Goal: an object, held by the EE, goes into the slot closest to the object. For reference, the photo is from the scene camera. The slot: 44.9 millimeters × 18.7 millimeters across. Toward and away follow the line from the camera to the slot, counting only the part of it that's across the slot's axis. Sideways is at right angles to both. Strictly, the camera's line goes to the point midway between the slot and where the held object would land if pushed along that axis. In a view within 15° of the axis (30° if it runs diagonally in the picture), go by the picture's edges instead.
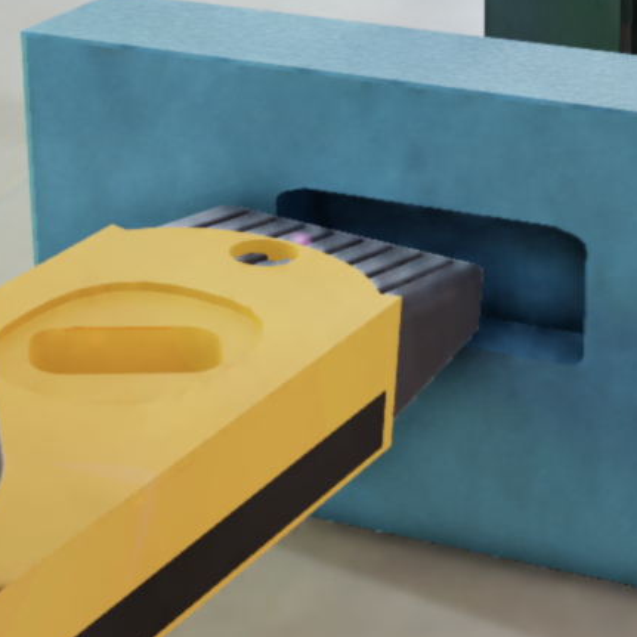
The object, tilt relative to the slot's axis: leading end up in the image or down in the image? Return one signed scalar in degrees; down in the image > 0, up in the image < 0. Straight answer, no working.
0
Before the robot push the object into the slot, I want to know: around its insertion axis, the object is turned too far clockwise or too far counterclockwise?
Too far clockwise
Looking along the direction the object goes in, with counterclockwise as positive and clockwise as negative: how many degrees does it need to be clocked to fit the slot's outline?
4°
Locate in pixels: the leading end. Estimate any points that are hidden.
(351, 264)
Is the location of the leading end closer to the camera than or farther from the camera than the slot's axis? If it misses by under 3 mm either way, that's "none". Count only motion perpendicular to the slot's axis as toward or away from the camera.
farther
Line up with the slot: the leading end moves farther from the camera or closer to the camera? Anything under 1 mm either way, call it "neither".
closer
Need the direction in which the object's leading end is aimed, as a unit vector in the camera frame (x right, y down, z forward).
[0.45, -0.33, 0.83]
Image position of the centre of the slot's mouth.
(426, 273)
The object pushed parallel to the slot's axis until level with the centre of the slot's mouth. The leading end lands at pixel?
(351, 264)
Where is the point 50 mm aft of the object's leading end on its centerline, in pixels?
(157, 396)
